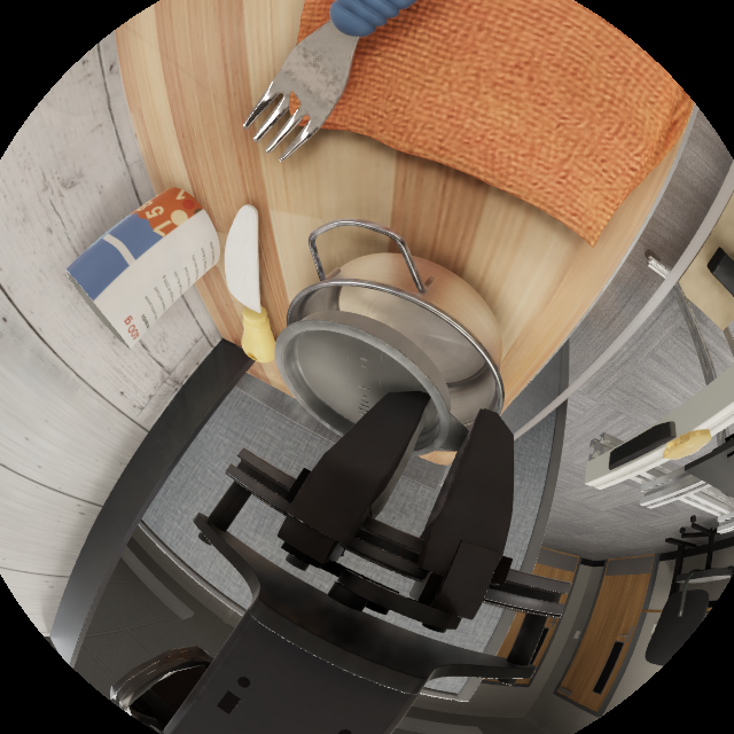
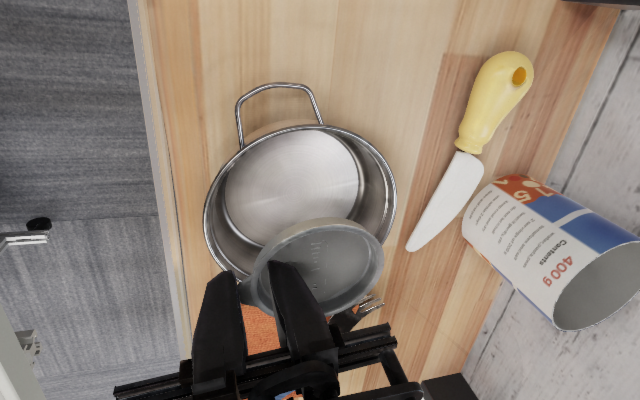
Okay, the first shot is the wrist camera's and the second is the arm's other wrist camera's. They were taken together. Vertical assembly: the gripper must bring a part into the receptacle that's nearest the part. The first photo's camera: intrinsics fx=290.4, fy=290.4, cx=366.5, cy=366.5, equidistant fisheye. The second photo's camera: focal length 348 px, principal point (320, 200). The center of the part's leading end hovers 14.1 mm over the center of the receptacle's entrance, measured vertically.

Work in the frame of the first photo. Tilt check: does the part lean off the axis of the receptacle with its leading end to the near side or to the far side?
far side
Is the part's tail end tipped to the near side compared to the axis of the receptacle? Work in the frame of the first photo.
yes
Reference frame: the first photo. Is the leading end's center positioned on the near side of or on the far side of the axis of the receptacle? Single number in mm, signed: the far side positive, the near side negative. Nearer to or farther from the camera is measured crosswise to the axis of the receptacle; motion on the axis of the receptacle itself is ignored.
-15.7
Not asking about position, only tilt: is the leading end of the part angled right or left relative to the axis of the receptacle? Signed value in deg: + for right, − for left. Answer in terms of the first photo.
+2
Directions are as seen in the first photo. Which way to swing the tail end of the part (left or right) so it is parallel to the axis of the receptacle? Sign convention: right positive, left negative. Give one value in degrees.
+2
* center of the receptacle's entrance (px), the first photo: (384, 379)
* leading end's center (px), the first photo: (364, 384)
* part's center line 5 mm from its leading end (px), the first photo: (358, 394)
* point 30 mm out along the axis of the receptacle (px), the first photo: (350, 441)
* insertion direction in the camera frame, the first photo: [0.44, -0.75, 0.50]
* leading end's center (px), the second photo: (315, 265)
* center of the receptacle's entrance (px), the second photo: (306, 221)
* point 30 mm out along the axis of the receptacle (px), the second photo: (323, 259)
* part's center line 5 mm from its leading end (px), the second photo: (318, 273)
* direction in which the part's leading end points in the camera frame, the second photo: [-0.26, -0.59, 0.77]
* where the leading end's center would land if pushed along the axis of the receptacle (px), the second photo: (308, 248)
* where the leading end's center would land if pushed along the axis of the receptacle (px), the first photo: (382, 354)
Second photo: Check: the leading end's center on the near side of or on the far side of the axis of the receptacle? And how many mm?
far side, 16.1 mm
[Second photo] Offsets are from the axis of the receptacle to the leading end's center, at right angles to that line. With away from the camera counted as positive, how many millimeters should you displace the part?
-16.1 mm
